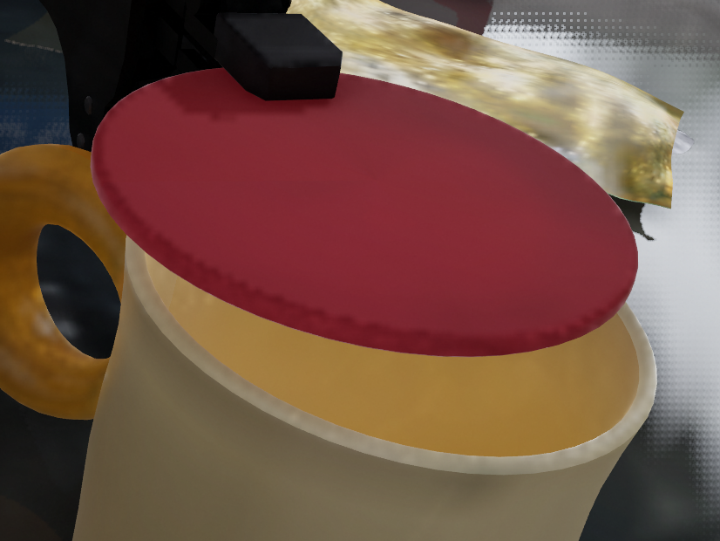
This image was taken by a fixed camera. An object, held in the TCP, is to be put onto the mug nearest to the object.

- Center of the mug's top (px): (403, 283)
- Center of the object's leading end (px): (371, 198)
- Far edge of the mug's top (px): (434, 175)
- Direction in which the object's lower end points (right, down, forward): [-0.24, 0.85, 0.46]
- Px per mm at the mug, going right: 5.9
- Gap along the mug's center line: 13.9 mm
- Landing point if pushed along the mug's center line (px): (348, 268)
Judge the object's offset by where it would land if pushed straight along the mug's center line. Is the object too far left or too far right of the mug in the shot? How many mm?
Left, 9.6 mm
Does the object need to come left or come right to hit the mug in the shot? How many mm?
Right, 9.6 mm
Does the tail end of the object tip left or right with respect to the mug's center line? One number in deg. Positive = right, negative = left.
-3.5
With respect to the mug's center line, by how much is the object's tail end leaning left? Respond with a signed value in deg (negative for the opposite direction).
3.5
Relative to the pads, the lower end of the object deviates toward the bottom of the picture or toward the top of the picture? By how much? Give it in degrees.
Down, 90.0°
